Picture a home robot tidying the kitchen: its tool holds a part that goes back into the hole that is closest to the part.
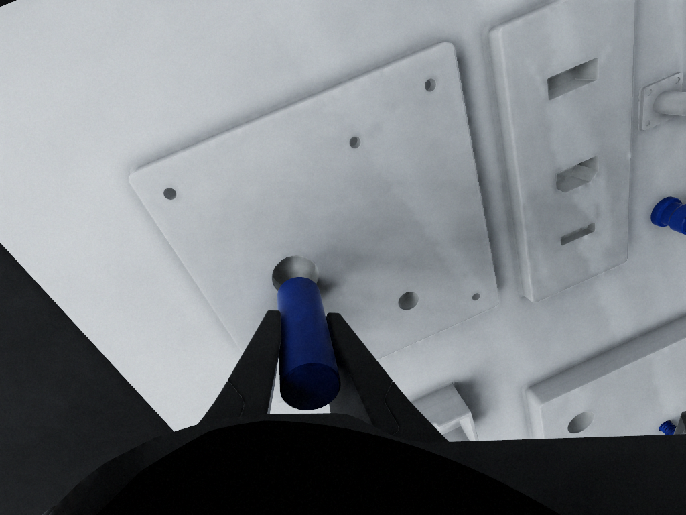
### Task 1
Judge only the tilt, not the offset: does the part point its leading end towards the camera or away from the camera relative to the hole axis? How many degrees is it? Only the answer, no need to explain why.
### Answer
1.8° away
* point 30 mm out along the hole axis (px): (306,323)
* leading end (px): (298,295)
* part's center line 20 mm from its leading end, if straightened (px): (306,326)
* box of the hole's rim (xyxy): [272, 256, 318, 296]
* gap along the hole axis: 2 mm
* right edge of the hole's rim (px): (318,271)

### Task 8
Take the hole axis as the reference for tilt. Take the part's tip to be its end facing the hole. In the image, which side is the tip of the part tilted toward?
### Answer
Right

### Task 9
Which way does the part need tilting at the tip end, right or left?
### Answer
Left
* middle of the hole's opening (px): (295,276)

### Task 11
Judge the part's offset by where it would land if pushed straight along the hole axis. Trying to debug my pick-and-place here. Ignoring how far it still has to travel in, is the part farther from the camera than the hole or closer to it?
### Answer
Farther

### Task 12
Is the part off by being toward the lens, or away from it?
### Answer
Away from the lens, 7 mm.
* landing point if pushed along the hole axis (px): (298,292)
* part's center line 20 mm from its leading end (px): (302,325)
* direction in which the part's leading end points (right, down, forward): [-0.17, -0.41, 0.90]
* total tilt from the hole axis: 3.6°
